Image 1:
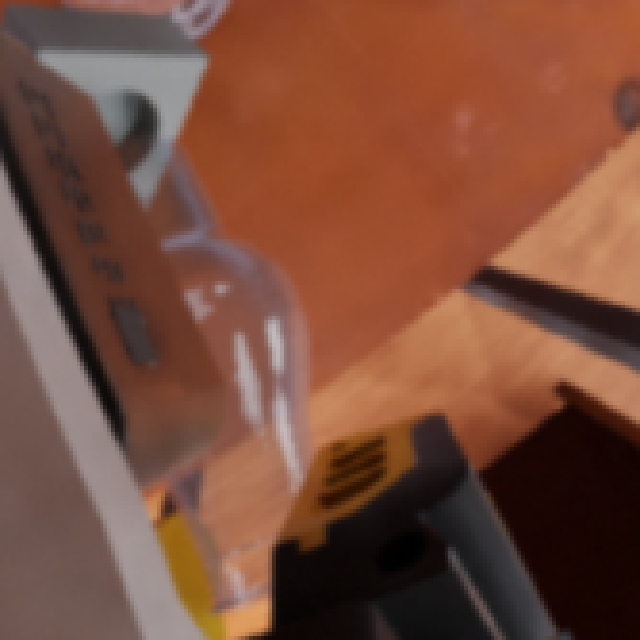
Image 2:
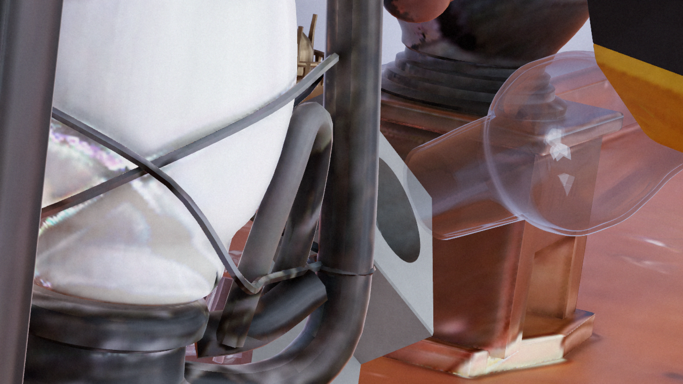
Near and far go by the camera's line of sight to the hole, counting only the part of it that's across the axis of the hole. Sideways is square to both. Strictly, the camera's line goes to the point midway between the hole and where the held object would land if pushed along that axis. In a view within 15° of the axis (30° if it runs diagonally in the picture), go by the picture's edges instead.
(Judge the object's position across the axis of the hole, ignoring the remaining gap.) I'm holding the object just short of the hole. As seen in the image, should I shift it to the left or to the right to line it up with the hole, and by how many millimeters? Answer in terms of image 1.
To the left, 2 mm

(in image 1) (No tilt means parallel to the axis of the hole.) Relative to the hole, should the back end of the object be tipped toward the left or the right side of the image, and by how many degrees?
Toward the right side, 15 degrees

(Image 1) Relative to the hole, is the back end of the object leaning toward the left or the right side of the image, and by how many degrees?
Toward the left side, 15 degrees

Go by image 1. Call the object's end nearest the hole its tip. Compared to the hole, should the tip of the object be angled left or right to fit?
Left.

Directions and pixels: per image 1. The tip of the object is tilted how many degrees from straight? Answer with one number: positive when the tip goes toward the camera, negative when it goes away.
+5°

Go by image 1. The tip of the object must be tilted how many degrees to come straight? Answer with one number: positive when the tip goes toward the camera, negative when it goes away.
-5°

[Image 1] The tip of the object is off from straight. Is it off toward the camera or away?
toward
